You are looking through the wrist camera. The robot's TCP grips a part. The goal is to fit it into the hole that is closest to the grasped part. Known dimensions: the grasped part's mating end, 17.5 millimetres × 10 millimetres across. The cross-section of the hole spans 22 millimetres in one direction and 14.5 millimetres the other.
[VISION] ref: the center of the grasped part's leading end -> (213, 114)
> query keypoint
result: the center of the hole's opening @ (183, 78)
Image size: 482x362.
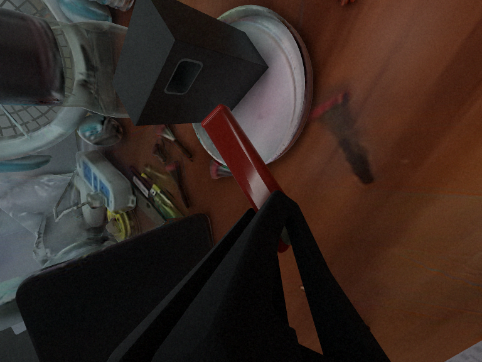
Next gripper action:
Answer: Swing the part's rear end 3° away from the camera, pivoting on its leading end. Turn it 16° counterclockwise, as seen from its rear end. Shift the part 4 mm left and 4 mm toward the camera. Then guide it straight in.
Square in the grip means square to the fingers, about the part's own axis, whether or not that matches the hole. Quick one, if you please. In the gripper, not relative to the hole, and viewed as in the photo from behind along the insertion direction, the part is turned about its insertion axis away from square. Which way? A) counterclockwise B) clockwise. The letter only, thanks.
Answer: B
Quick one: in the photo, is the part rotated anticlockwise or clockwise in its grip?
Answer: It's rotated clockwise in its grip.
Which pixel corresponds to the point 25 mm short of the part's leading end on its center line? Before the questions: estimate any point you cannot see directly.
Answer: (236, 149)
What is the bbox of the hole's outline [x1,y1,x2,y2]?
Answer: [164, 59, 202, 93]
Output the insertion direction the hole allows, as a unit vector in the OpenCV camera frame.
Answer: [-0.51, -0.85, 0.15]
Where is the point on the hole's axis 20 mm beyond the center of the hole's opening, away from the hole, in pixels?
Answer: (200, 106)
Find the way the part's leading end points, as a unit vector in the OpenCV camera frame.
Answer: [-0.52, -0.83, 0.20]
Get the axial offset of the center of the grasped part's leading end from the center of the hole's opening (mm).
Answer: 26
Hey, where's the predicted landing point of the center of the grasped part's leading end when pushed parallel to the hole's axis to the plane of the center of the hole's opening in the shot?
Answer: (192, 78)
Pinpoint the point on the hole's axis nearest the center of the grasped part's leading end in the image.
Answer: (205, 115)
